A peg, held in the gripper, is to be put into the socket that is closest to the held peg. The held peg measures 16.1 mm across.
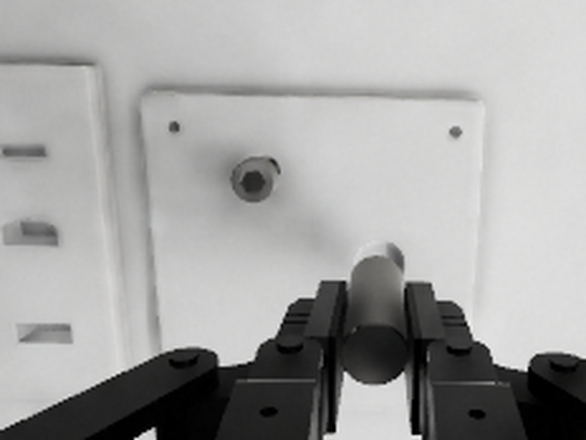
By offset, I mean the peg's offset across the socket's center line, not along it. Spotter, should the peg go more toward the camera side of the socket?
No
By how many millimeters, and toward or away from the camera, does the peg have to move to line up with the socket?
2 mm away from the camera.
